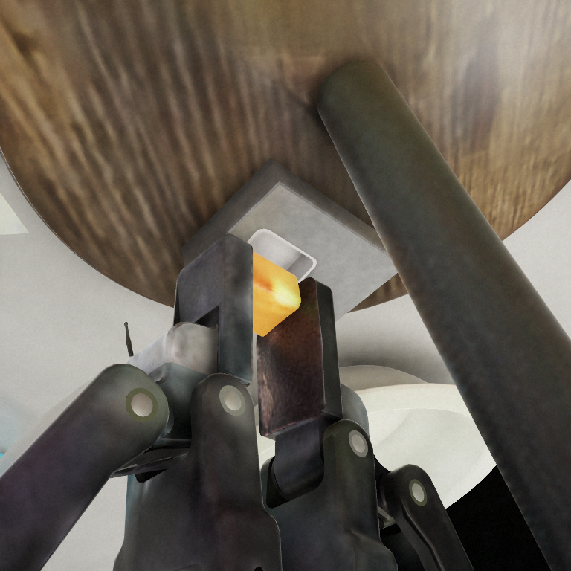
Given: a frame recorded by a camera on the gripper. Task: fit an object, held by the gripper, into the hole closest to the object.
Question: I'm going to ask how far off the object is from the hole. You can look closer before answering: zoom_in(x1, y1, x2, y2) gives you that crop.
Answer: zoom_in(90, 50, 380, 340)
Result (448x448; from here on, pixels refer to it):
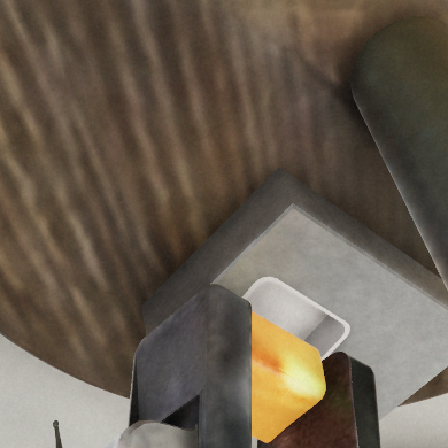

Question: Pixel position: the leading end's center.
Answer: (250, 348)

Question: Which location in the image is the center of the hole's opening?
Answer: (281, 334)

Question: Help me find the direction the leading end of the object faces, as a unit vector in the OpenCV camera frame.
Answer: [-0.19, -0.75, 0.63]

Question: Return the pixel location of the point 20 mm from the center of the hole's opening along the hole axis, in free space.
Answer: (307, 416)

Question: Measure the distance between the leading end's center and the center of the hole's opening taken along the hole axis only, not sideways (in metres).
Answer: 0.012

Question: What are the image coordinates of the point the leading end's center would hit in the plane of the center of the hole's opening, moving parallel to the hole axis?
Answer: (237, 300)

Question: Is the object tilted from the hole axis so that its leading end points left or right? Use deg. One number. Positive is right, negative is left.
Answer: 3

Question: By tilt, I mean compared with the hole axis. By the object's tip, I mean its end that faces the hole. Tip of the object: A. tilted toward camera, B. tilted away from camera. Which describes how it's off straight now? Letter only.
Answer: A

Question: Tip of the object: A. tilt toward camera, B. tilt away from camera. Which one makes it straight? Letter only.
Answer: B

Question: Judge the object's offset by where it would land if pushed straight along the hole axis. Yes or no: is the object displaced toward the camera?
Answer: Yes

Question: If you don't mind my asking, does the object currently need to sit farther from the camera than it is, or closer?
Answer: farther
